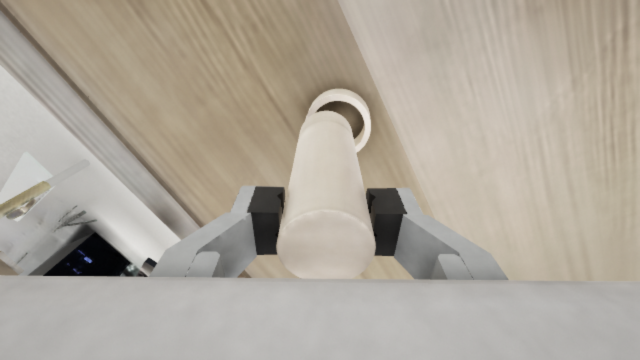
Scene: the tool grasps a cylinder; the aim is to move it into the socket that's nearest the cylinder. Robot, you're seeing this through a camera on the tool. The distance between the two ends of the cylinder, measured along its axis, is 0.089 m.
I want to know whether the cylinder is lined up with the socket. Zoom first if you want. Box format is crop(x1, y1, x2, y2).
crop(220, 60, 430, 270)
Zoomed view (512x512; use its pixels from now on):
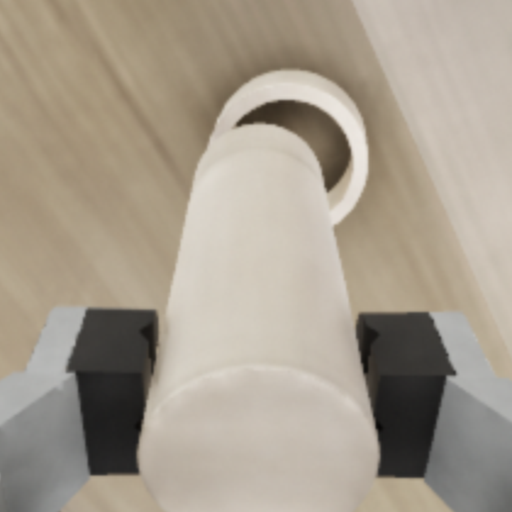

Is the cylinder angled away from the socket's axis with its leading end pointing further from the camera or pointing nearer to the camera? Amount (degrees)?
further, 1°

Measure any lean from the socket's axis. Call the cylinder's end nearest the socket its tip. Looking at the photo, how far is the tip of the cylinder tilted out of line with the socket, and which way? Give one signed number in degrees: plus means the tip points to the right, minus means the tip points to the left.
-6°

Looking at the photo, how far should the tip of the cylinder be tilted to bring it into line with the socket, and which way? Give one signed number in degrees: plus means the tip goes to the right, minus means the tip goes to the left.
6°

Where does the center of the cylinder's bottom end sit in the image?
(257,185)

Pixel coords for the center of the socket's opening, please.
(286,166)

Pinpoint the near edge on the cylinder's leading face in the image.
(270,123)

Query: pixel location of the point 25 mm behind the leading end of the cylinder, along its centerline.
(258,232)

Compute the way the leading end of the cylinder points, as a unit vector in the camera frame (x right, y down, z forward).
[0.01, -0.51, 0.86]

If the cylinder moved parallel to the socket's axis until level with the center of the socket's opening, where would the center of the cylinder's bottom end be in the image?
(263,162)
